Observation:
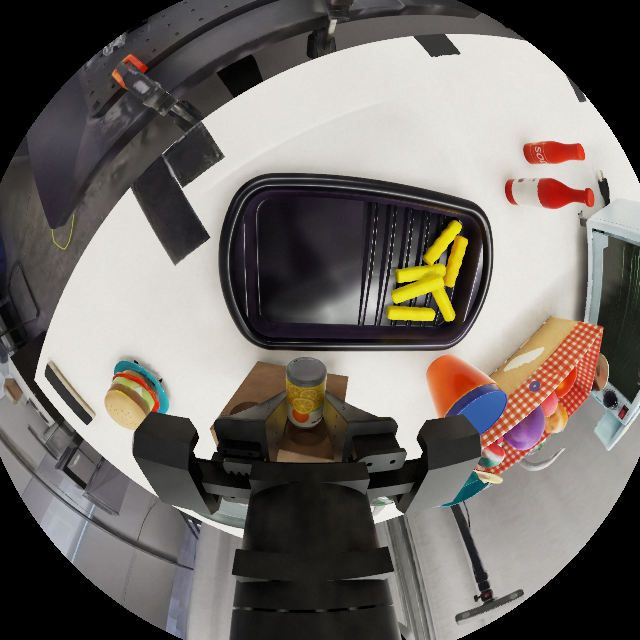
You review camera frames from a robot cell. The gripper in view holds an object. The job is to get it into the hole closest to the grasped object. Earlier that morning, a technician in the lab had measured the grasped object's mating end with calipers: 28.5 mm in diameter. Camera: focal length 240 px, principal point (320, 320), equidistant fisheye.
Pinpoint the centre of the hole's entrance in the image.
(307, 428)

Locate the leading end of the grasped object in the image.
(305, 417)

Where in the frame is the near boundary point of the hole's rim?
(306, 446)

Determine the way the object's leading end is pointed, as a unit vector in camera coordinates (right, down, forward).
[-0.06, 0.88, 0.47]

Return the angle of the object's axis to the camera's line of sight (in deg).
38

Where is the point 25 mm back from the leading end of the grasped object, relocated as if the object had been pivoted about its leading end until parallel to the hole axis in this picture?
(305, 396)

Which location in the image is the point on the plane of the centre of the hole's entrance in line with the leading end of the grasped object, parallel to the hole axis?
(305, 419)

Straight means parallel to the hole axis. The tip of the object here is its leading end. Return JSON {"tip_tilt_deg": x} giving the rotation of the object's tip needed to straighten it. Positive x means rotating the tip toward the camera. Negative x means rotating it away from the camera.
{"tip_tilt_deg": 3}

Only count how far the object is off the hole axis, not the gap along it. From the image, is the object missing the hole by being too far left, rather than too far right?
Yes

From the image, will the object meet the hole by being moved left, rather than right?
No

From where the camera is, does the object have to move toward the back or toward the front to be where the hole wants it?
front

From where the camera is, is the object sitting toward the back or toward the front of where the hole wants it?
back
